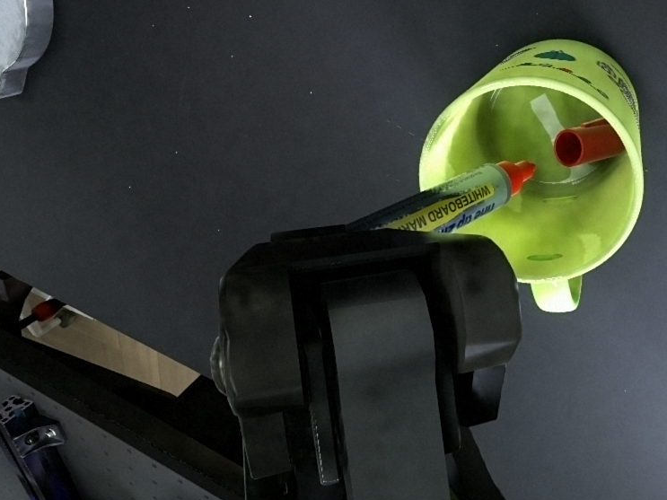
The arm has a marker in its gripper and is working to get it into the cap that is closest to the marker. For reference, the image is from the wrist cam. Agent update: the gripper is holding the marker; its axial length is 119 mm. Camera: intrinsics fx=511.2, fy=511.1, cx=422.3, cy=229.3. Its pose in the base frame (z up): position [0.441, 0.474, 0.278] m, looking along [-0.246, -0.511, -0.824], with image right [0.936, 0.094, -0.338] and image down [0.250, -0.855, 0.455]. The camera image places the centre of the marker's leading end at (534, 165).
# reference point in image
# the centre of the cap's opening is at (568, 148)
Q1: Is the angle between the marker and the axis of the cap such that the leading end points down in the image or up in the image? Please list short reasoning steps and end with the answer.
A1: Leading end at (534, 165)
50 mm back along its center line: (453, 204)
If it were straight, that would be at (440, 186)
The difference has a component of 20.2 px down in the image
At about 2.7 px/mm, that's 20.2 / 2.7 = 7.5 mm
Its back end leans asin(7.5 / 50) = 9° that way, so its leading end points up in the image
Answer: Up
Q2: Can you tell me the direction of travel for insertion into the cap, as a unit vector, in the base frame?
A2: [0.59, 0.00, -0.81]
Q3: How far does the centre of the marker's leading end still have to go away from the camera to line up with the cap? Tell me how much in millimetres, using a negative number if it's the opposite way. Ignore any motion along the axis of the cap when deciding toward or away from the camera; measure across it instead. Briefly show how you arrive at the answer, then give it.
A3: Leading end at (534, 165), cap at (568, 148)
Gap along the axis ≈ 30.5 mm
Pushed straight in, it lands at (582, 154)
Its miss has a component of 12.7 px closer to the camera
Scale that way ≈ 1.73 px/mm
Offset = 12.7 / 1.73 = 7.3 mm
Answer: 7.3
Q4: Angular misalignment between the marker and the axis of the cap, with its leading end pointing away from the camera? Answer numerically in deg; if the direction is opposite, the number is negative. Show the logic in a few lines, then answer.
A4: Leading end at (534, 165)
50 mm back along its center line: (453, 204)
If it were straight, that would be at (440, 186)
The difference has a component of 8.2 px closer to the camera
At about 1.56 px/mm, that's 8.2 / 1.56 = 5.3 mm
Its back end leans asin(5.3 / 50) = 6° that way, so its leading end points farther from the camera
Answer: 6
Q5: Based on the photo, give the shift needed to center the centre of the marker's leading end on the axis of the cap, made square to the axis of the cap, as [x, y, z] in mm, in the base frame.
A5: [-6.9, -0.1, -5.0]
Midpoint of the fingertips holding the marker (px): (310, 265)
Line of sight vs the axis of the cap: 41 deg
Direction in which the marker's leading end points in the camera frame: [0.72, -0.36, 0.59]
